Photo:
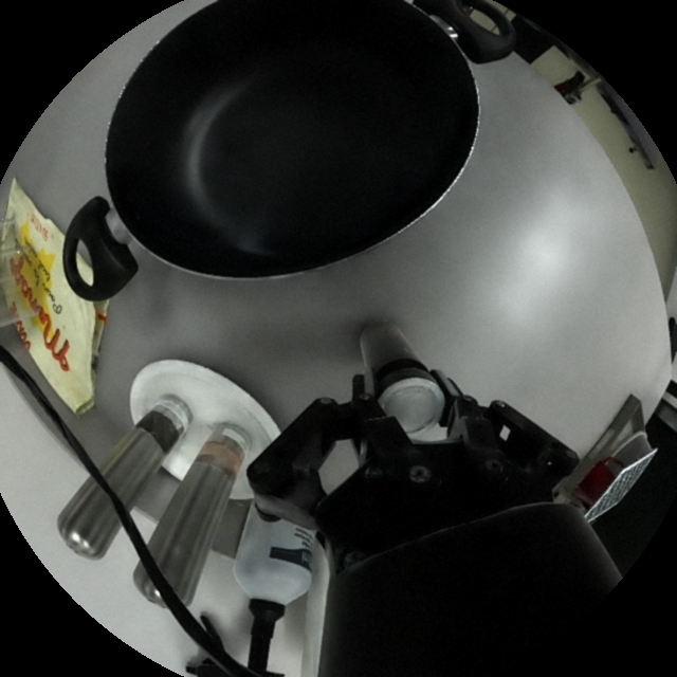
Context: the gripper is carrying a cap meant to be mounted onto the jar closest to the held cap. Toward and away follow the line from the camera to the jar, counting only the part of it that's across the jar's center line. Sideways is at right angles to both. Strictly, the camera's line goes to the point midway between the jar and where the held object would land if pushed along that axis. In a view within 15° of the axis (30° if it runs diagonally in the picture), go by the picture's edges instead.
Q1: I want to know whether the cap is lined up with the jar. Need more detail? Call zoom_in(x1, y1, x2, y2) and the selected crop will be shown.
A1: zoom_in(330, 330, 440, 440)
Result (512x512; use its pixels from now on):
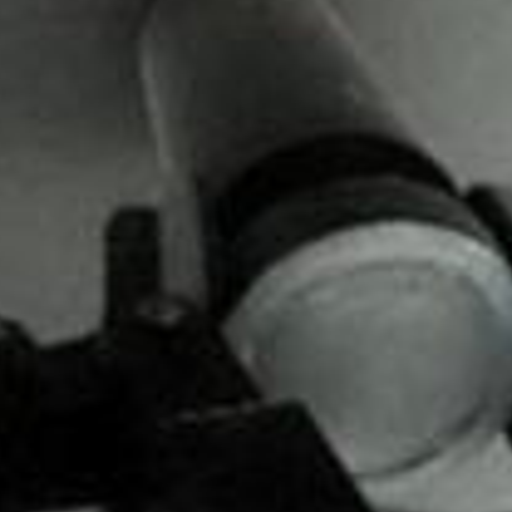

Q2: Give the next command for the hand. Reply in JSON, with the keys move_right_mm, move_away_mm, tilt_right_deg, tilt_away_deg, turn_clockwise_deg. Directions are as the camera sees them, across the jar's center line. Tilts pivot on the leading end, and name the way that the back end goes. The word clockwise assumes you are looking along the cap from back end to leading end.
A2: {"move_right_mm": 0.4, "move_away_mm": 0.2, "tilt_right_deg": 1, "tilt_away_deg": 1, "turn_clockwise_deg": 0}
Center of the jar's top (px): (334, 265)
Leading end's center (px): (353, 320)
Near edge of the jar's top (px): (281, 145)
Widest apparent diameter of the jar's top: 290 px
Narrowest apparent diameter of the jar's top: 241 px
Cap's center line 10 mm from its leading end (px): (370, 364)
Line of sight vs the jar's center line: 33 degrees
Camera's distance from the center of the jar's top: 16.6 cm
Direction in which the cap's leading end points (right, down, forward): [0.03, -0.32, 0.95]
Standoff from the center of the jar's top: 1.41 cm
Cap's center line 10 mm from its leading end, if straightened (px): (372, 364)
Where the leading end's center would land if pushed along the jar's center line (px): (330, 265)
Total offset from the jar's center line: 0.05 cm
